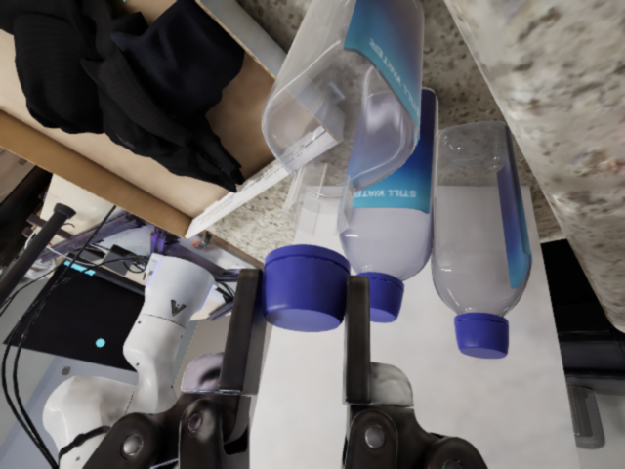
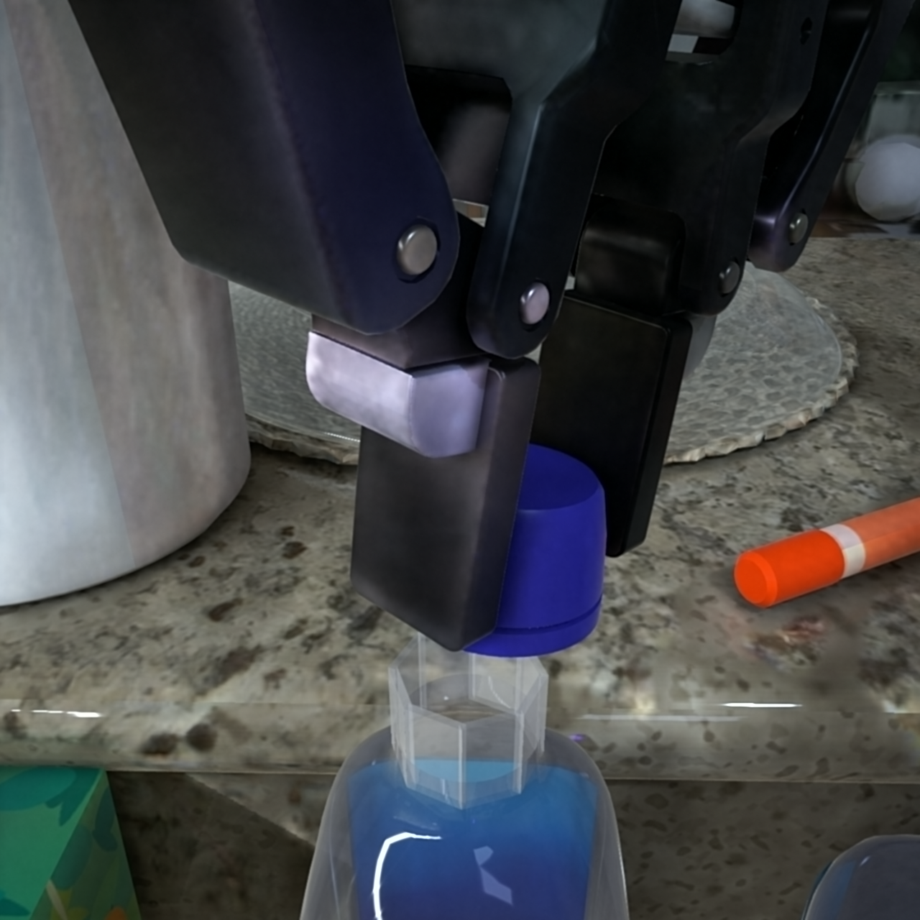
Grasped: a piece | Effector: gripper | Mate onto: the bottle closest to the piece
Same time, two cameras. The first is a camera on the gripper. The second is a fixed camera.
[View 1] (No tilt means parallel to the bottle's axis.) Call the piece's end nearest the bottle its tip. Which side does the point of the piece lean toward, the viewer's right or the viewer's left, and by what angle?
The viewer's left, 8°
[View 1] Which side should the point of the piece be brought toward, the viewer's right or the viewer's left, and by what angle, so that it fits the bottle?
The viewer's right, 8°
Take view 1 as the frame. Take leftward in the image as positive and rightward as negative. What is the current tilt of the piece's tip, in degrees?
8°
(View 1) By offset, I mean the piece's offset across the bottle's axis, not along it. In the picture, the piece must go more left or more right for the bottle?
More left
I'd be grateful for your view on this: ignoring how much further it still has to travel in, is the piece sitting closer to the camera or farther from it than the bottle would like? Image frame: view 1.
farther
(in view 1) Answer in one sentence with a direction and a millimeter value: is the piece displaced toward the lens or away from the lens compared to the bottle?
It is displaced 5.1 mm away from the lens.
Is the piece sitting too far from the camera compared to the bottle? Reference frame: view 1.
Yes
